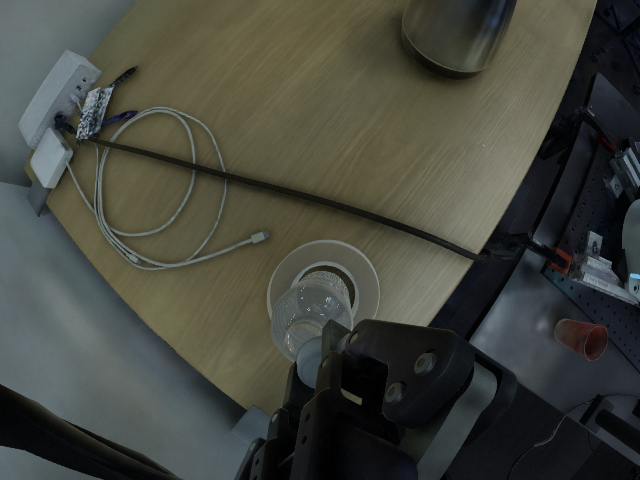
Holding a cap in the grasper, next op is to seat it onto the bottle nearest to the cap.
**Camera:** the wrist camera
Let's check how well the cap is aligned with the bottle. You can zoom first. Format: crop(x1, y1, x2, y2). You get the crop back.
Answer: crop(290, 300, 410, 420)
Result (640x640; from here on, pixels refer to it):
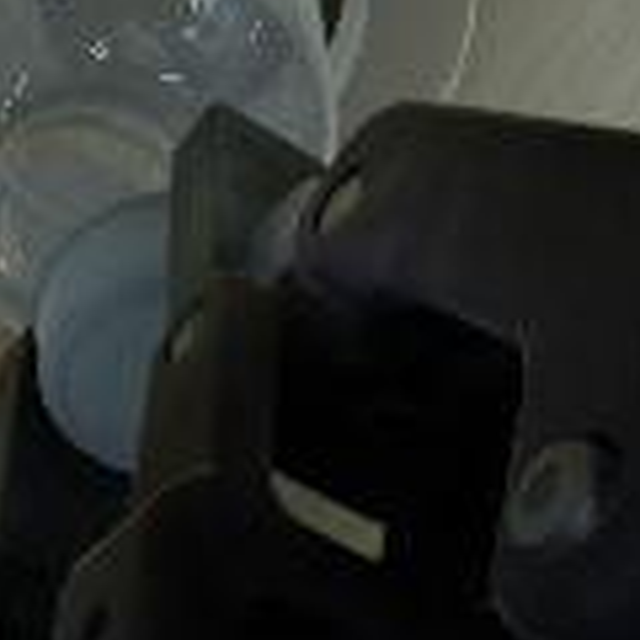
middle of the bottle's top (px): (75, 233)
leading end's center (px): (177, 308)
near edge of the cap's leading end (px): (219, 190)
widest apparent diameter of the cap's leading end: 292 px
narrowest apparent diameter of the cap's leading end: 231 px
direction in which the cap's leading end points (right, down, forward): [-0.03, -0.25, 0.97]
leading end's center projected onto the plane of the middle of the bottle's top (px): (191, 228)
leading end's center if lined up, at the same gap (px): (44, 312)

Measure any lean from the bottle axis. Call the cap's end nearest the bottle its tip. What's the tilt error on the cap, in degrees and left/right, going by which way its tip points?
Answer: 9° left

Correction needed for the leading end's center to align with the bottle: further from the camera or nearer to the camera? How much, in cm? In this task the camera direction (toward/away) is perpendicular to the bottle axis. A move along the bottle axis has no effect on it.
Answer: further, 0.4 cm

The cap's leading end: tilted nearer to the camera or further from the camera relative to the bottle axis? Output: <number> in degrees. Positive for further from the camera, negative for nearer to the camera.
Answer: -14
